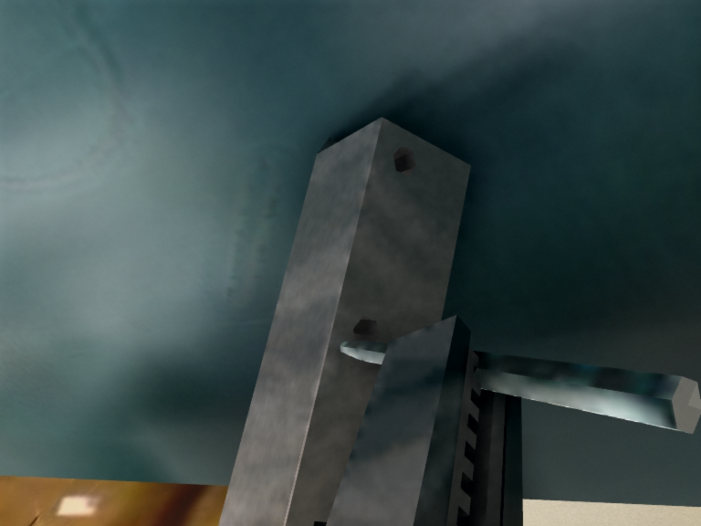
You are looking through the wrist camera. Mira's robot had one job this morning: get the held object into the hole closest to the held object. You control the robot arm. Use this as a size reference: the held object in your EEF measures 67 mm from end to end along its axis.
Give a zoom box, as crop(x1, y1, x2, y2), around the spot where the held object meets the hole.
crop(290, 260, 440, 410)
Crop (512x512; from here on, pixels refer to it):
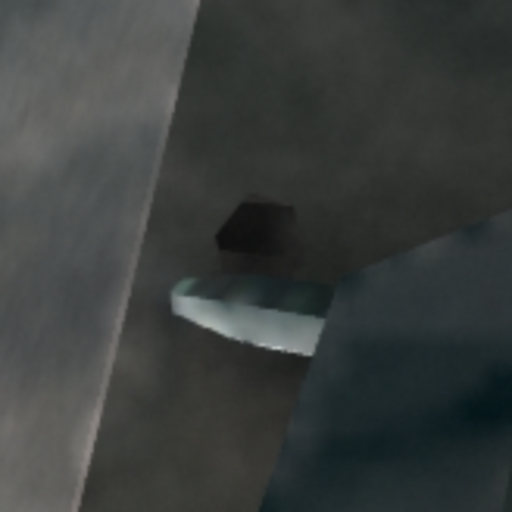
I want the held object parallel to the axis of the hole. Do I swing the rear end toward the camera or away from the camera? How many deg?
0.0°
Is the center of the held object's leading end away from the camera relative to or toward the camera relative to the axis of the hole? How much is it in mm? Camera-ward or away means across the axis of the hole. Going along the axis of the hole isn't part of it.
6.1 mm toward
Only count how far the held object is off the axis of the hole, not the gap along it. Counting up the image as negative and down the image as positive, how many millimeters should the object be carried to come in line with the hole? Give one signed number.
-3.8 mm
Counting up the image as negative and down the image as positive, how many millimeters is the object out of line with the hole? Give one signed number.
+3.8 mm
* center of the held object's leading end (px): (185,298)
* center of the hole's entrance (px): (260,247)
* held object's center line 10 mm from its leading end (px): (271,312)
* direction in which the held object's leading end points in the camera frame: [-0.51, 0.07, 0.86]
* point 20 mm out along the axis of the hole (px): (453,267)
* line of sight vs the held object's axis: 30.1°
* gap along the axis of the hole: 1.6 mm
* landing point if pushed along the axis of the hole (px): (172,296)
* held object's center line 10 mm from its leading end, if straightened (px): (271,312)
